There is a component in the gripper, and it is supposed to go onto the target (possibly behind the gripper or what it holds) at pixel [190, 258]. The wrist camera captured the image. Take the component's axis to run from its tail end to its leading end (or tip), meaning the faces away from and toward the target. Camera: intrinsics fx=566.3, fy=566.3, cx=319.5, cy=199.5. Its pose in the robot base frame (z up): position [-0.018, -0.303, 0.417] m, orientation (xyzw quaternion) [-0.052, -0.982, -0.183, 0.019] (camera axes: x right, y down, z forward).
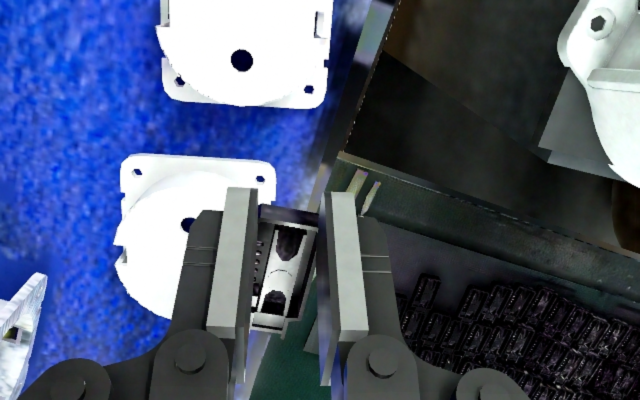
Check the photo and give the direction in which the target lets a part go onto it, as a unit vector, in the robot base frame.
[0.00, 0.00, -1.00]

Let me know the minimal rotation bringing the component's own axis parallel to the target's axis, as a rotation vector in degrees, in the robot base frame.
[6, -1, 0]

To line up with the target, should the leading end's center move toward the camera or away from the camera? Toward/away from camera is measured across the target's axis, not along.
Away

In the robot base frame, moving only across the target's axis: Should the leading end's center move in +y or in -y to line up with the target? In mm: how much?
0 mm

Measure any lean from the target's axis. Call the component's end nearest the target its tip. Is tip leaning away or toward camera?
toward
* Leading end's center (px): (277, 263)
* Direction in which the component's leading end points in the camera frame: [-0.04, -0.45, 0.89]
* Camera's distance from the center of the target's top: 16.0 cm
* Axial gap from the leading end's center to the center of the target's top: 8 mm
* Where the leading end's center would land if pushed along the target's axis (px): (277, 250)
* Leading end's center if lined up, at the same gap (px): (185, 272)
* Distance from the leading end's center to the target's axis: 24 mm
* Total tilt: 6°
